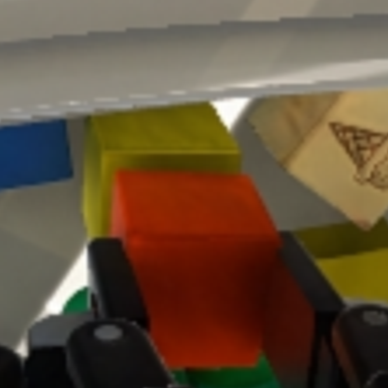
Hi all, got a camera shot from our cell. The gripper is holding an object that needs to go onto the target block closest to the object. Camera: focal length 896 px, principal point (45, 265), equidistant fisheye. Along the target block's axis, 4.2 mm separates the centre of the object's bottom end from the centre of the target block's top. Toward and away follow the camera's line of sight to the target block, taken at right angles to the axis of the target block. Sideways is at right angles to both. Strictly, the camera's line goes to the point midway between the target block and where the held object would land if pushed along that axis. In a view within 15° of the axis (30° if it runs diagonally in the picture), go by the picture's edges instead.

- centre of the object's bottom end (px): (175, 233)
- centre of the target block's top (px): (169, 215)
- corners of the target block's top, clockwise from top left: (101, 152), (245, 150), (231, 272), (96, 277)
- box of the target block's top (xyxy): [96, 150, 245, 277]
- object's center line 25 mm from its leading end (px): (199, 298)
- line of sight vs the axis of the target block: 30°
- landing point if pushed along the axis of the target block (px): (171, 224)
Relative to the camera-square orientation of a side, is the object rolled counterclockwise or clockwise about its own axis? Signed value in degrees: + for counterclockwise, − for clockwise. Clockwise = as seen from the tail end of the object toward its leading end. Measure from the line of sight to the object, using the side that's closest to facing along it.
-24
